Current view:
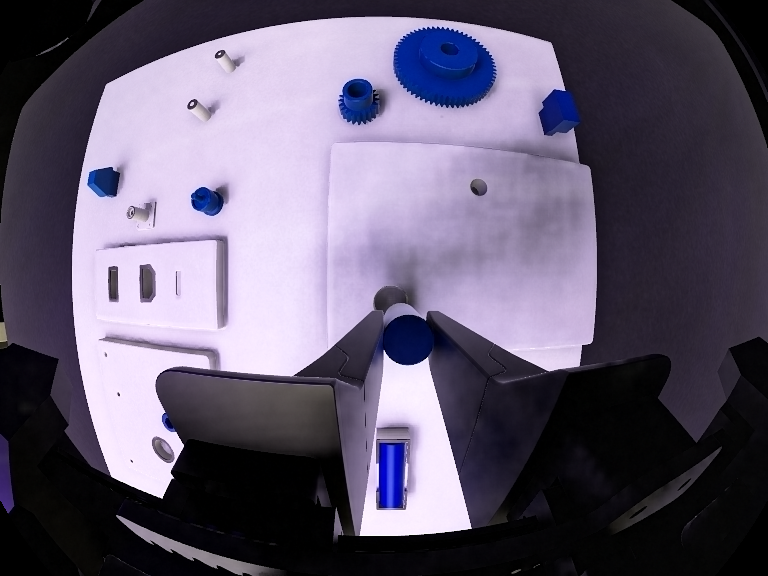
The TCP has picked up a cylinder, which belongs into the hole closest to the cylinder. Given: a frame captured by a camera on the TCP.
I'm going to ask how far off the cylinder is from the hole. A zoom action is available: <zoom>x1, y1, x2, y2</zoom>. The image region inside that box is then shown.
<zoom>350, 270, 460, 380</zoom>
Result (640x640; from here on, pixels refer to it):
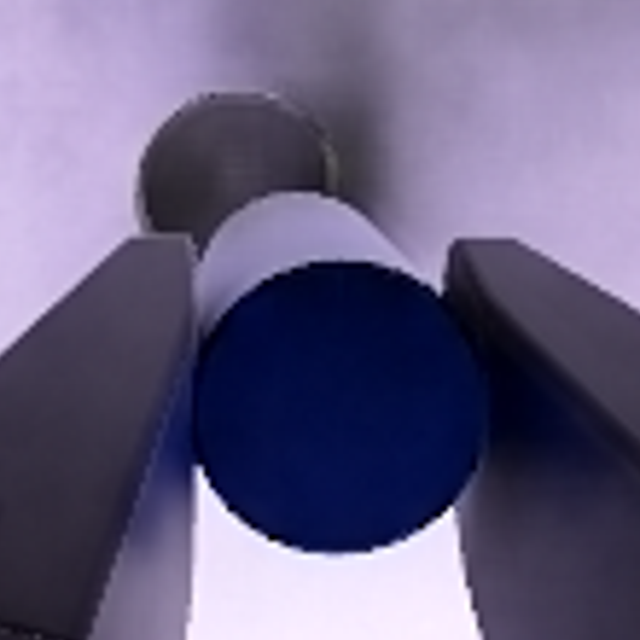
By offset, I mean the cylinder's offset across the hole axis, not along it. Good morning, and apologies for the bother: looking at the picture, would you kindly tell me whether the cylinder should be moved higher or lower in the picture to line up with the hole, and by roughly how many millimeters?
Higher, by 7.5 mm
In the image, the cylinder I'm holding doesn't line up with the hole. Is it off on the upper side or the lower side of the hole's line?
lower
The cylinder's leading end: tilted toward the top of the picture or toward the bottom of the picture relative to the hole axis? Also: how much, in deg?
down, 1.2 degrees
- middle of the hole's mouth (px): x=238, y=194
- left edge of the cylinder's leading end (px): x=195, y=291
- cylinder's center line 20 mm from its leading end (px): x=310, y=328
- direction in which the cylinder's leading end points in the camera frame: [0.01, -0.02, 1.00]
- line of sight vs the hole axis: 5.7 degrees
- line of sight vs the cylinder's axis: 8.0 degrees
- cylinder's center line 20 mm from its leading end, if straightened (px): x=313, y=334
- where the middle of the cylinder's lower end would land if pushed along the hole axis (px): x=293, y=285
